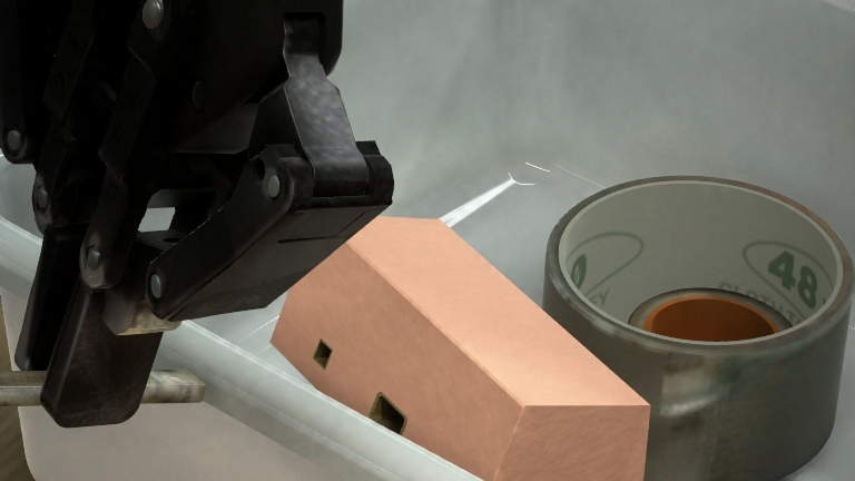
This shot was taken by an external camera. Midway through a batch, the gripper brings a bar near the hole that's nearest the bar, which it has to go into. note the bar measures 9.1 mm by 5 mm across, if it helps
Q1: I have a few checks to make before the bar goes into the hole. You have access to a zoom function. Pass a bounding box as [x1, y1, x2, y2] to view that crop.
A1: [60, 41, 500, 481]
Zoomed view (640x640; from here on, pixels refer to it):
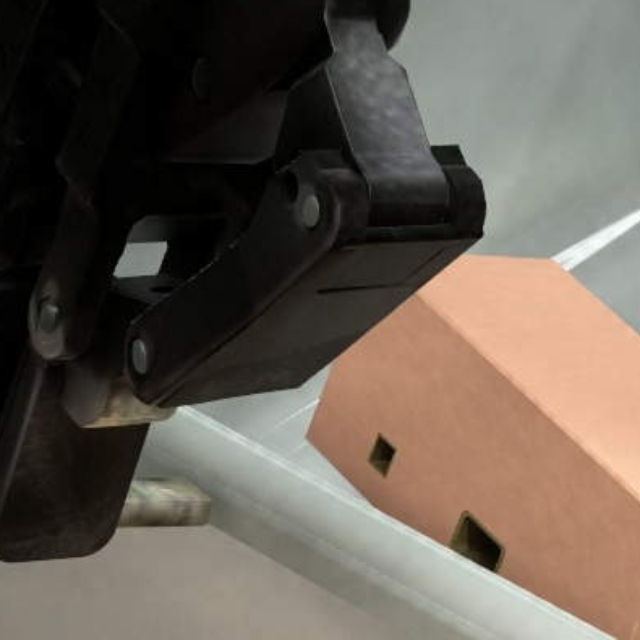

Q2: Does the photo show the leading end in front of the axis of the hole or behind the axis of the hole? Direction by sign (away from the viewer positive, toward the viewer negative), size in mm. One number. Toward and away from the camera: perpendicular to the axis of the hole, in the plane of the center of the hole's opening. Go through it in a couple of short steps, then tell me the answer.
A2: Leading end at [196, 501], hole at [477, 549]
Gap along the axis ≈ 61.2 mm
Pushed straight in, it lands at [493, 502]
Its miss has a component of 16.9 px toward the viewer
Scale that way ≈ 3.78 px/mm
Offset = 16.9 / 3.78 = 4.5 mm
Answer: -4.5

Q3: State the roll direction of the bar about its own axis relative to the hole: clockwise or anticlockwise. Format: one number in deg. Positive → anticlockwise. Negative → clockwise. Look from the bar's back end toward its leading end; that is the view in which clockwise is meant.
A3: 7

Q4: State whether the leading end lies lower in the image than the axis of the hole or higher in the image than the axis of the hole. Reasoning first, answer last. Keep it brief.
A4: Leading end at [196, 501], hole at [477, 549]
Gap along the axis ≈ 61.2 mm
Pushed straight in, it lands at [493, 502]
Its miss has a component of 47.0 px toward the top of the picture
Scale that way ≈ 5.95 px/mm
Offset = 47.0 / 5.95 = 7.9 mm
Answer: Higher

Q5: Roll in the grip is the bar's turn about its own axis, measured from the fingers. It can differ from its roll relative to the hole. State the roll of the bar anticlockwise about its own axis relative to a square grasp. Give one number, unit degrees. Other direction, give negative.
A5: 9

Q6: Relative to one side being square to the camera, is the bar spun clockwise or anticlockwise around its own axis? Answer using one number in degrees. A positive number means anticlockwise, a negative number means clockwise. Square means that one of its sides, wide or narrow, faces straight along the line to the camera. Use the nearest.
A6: -26
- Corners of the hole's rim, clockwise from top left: [466, 513], [502, 549], [488, 585], [451, 549]
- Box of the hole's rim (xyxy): [451, 513, 502, 585]
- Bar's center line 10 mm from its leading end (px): [143, 502]
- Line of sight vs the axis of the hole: 51 degrees
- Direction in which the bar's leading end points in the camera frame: [0.77, 0.02, 0.64]
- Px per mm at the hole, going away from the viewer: 3.8
